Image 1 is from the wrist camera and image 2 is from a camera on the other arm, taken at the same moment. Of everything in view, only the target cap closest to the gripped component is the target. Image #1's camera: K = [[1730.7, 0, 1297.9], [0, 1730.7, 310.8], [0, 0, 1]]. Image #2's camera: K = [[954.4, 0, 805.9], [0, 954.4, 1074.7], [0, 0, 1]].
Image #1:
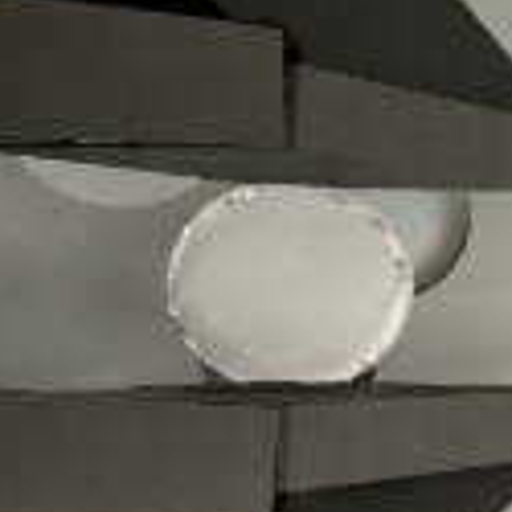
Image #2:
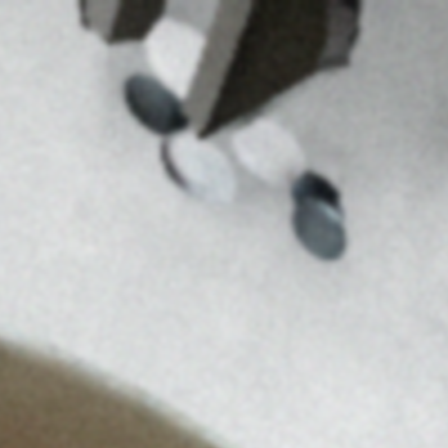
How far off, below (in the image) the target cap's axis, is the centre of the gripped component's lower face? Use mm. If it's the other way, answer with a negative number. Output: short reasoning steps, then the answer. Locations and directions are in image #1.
Leading end at (294, 285), target cap at (367, 214)
Gap along the axis ≈ 22.8 mm
Pushed straight on, it lands at (327, 274)
Its miss has a component of 59.2 px down in the image
Scale that way ≈ 9.65 px/mm
Offset = 59.2 / 9.65 = 6.1 mm
Final answer: +6.1
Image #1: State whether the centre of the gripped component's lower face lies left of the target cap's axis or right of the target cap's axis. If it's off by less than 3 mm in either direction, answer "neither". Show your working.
Leading end at (294, 285), target cap at (367, 214)
Gap along the axis ≈ 22.8 mm
Pushed straight on, it lands at (327, 274)
Its miss has a component of 42.3 px left
Scale that way ≈ 10.93 px/mm
Offset = 42.3 / 10.93 = 3.9 mm
Final answer: Left
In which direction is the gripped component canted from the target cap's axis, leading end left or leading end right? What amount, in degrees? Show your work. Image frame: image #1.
Leading end at (294, 285)
10 mm back along its center line: (290, 288)
If it were straight, that would be at (276, 290)
The difference has a component of 13.3 px right
At about 13.33 px/mm, that's 13.3 / 13.33 = 1.0 mm
Its back end leans asin(1.0 / 10) = 6° that way, so its leading end points left
Final answer: Left, 6 degrees
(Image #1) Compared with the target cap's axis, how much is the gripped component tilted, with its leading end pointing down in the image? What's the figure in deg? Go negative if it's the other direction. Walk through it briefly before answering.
Leading end at (294, 285)
10 mm back along its center line: (290, 288)
If it were straight, that would be at (276, 290)
The difference has a component of 1.9 px up in the image
At about 11.61 px/mm, that's 1.9 / 11.61 = 0.2 mm
Its back end leans asin(0.2 / 10) = 1° that way, so its leading end points down in the image
Final answer: +1
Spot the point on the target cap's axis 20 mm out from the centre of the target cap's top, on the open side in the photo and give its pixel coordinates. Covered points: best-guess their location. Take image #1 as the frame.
(343, 217)
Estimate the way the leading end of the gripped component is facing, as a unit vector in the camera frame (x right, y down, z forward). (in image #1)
[-0.47, -0.04, 0.88]
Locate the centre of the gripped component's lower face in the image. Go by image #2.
(187, 66)
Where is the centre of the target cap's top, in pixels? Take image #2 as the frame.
(199, 164)
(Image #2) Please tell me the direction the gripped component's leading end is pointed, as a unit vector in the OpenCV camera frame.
[-0.56, -0.02, 0.83]
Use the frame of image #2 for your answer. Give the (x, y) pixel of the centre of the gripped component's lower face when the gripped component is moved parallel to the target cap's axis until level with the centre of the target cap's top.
(183, 137)
